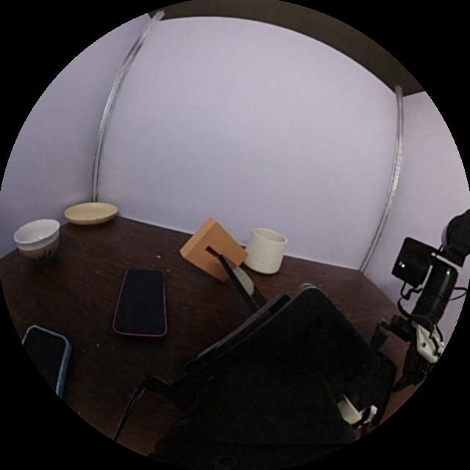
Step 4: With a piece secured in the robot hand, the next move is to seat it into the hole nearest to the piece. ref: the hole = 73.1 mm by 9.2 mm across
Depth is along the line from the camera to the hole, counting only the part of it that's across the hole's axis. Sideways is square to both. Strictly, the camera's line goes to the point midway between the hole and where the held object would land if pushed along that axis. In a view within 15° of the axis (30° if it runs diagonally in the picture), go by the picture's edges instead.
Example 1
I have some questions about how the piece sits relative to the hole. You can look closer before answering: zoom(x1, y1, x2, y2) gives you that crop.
zoom(190, 210, 310, 330)
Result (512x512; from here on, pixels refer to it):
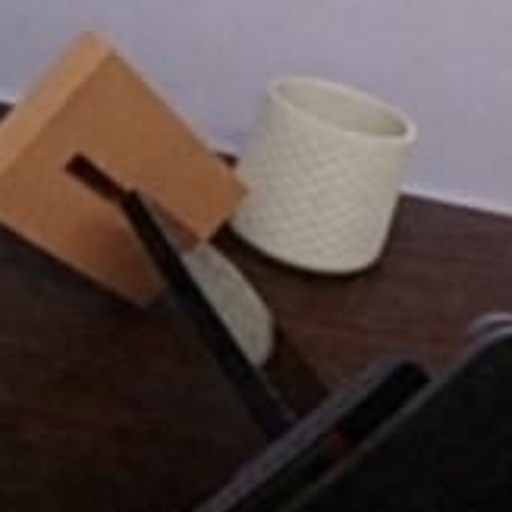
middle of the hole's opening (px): (124, 203)
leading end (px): (176, 230)
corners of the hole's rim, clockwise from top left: (78, 151), (178, 231), (164, 246), (61, 169)
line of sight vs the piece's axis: 44.0 degrees
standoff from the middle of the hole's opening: 2.9 cm
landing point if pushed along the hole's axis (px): (138, 193)
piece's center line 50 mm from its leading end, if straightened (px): (259, 307)
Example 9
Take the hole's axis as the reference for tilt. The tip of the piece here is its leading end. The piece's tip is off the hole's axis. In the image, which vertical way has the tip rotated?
Up
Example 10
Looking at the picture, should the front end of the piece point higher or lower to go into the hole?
lower
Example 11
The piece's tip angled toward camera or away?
away
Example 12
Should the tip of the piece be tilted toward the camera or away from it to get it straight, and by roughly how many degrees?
Toward the camera, 6.3°
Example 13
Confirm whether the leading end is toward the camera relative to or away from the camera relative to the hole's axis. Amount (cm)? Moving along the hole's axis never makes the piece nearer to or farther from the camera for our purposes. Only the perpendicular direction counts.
away, 0.1 cm
